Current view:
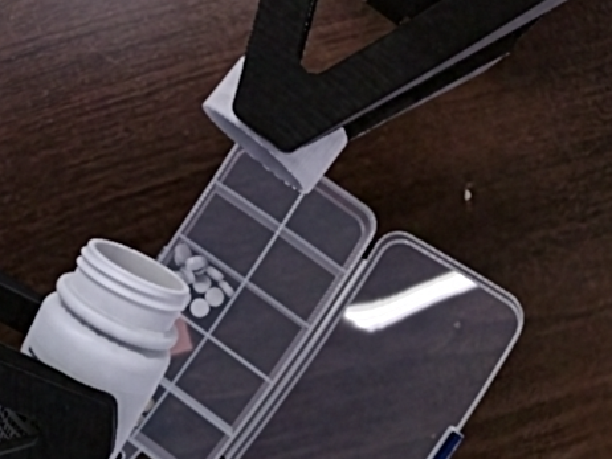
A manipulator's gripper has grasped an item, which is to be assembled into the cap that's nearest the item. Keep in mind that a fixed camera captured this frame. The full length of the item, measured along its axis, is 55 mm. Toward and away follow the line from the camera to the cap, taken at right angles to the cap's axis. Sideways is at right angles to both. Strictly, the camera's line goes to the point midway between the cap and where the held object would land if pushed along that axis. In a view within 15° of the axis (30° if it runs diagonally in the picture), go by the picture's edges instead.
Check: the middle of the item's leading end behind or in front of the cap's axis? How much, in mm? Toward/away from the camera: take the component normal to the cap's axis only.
Can't tell exactly from this view: somewhere between 5.0 mm in front and 6.0 mm behind. A closer look or another angle would help.
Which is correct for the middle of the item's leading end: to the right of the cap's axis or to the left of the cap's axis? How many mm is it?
left, 3.2 mm
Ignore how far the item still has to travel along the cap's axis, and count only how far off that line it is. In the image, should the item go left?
No
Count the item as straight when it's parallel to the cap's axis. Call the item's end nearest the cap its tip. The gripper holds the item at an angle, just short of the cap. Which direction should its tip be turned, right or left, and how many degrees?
Right, 13 degrees
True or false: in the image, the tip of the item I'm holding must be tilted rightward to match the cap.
True
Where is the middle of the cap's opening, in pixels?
(254, 149)
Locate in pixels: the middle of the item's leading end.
(140, 265)
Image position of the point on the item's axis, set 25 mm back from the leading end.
(92, 358)
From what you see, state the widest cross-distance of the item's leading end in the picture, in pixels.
112 px
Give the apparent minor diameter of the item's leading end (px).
24 px
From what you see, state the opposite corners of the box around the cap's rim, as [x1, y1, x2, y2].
[207, 108, 302, 190]
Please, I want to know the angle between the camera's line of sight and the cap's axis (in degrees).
83 degrees
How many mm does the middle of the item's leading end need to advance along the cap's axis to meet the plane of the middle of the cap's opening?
36.0 mm
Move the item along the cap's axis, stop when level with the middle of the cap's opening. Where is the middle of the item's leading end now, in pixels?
(243, 140)
